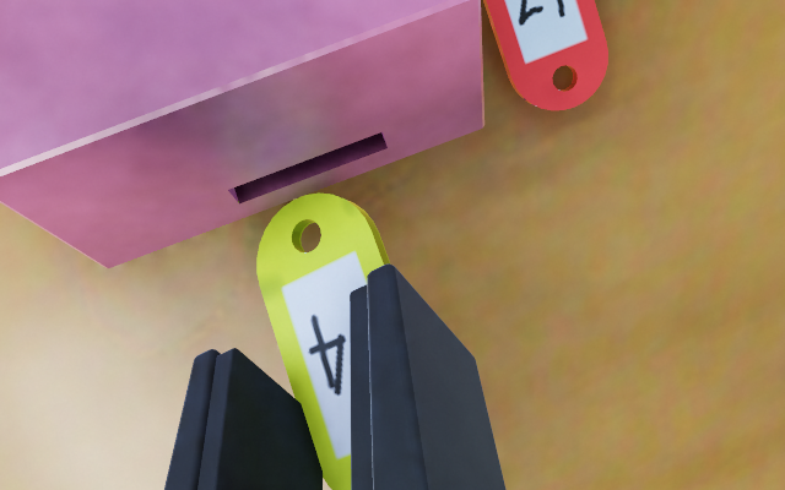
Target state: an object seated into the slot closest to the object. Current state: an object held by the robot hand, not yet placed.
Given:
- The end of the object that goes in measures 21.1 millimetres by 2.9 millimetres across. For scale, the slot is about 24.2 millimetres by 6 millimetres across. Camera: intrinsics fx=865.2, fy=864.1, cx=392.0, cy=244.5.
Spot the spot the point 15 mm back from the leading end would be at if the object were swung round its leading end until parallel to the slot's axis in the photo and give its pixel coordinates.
(327, 285)

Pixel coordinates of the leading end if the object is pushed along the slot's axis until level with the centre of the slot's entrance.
(298, 201)

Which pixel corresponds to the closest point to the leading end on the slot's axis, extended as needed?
(309, 169)

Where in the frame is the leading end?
(298, 201)

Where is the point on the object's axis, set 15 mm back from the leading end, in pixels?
(327, 286)

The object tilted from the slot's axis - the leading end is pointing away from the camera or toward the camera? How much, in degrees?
2 deg toward

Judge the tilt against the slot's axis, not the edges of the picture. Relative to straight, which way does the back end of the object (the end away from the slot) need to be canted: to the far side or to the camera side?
Camera side

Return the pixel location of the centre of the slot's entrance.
(309, 168)

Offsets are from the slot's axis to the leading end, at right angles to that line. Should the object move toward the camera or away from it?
toward

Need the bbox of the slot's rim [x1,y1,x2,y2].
[227, 131, 387, 203]

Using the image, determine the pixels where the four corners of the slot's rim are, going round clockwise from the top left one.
(227, 190), (382, 131), (387, 148), (239, 203)

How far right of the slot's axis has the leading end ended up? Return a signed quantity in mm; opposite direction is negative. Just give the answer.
-3.2

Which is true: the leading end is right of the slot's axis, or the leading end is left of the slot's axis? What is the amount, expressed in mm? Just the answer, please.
3.2 mm left

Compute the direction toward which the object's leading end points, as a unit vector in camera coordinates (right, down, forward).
[-0.33, -0.90, 0.29]

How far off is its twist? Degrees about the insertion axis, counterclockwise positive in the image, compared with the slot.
+19

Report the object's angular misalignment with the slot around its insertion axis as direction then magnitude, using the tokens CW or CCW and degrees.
CCW 19

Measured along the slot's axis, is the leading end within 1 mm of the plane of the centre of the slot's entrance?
yes

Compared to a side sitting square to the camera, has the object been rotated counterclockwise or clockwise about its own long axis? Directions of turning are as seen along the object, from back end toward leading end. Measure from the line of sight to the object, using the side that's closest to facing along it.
counterclockwise

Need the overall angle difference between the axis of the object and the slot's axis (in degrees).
2
